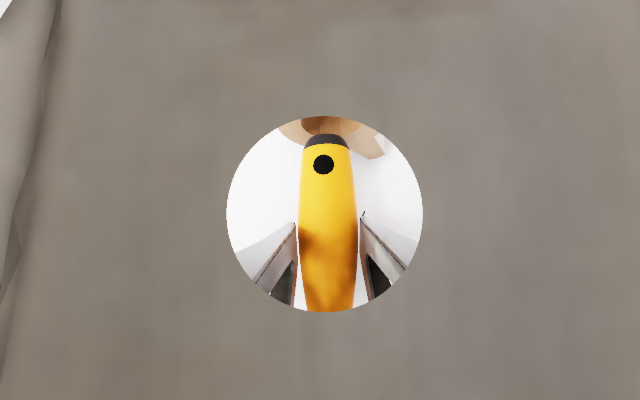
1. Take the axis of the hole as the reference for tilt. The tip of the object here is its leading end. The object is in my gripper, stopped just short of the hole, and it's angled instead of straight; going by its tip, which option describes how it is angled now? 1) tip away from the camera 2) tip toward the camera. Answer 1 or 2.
2
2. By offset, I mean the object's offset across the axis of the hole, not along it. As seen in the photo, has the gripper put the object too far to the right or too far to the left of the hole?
It has put it too far to the left.
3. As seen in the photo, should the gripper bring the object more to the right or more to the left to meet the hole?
It should bring it more to the right.
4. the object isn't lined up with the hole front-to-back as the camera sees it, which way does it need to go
forward, toward the camera
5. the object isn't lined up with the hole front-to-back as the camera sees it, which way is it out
back, away from the camera
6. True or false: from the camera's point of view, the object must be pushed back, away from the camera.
False
